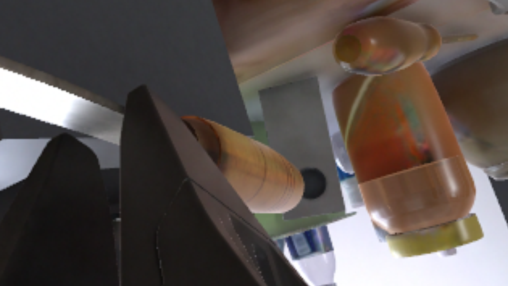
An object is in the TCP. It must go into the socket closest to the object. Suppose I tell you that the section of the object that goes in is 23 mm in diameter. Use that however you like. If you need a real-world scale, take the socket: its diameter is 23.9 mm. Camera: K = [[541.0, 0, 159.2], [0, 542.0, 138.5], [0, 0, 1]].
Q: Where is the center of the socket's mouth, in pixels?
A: (309, 183)
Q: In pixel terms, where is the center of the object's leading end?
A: (277, 186)
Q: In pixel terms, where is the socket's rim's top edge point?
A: (309, 166)
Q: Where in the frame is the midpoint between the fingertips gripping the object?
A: (113, 117)
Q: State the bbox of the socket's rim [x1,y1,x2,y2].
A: [292, 166, 326, 199]
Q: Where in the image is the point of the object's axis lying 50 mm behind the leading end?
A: (232, 170)
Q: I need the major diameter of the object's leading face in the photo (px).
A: 54 px
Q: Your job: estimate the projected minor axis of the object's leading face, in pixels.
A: 53 px
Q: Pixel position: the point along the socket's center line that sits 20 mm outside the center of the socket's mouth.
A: (308, 182)
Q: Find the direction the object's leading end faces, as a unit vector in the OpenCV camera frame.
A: [0.47, 0.18, 0.87]
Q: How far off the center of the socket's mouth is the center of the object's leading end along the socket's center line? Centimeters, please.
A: Hard to tell when looking along the axis: about 18.40 to 22.60 cm. A side view would settle it.
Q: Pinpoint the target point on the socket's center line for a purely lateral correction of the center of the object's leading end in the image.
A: (282, 167)
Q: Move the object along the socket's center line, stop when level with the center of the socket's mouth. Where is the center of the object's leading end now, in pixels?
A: (306, 193)
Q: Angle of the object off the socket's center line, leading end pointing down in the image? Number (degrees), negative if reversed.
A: +4
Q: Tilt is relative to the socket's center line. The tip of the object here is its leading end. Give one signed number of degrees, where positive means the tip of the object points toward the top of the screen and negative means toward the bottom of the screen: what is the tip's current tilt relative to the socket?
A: -4
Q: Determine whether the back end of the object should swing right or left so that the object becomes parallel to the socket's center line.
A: right
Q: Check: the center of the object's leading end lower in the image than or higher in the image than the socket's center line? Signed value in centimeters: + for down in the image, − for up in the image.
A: +0.73
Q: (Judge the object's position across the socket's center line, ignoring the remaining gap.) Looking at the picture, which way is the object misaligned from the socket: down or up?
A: Down
